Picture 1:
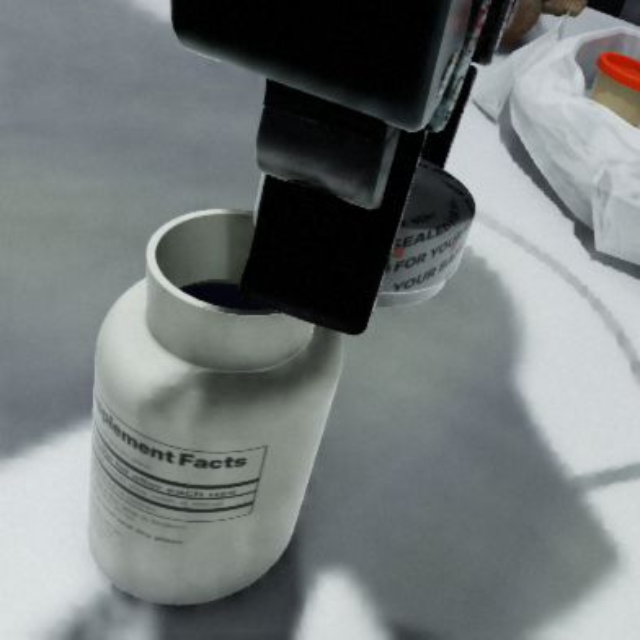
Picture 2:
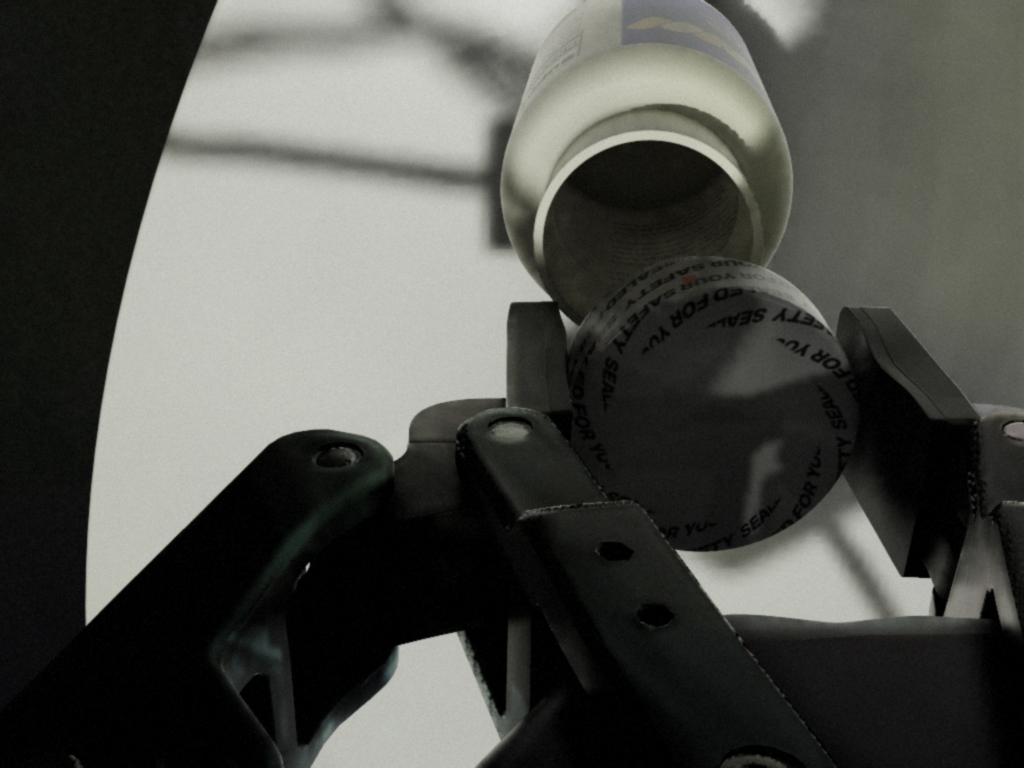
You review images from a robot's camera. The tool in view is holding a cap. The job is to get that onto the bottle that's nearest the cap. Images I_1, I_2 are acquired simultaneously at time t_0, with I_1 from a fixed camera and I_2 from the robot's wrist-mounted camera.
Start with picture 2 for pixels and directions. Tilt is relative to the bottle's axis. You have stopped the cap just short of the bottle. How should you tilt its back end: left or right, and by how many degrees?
Left, 6°
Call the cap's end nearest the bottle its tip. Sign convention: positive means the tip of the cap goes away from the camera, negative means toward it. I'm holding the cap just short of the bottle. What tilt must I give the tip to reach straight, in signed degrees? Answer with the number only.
-2
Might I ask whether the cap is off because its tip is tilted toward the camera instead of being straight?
No
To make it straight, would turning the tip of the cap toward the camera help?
Yes
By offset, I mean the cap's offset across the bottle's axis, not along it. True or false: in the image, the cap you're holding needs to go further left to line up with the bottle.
True
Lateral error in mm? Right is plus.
4.9 mm
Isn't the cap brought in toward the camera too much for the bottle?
No
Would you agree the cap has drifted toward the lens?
No
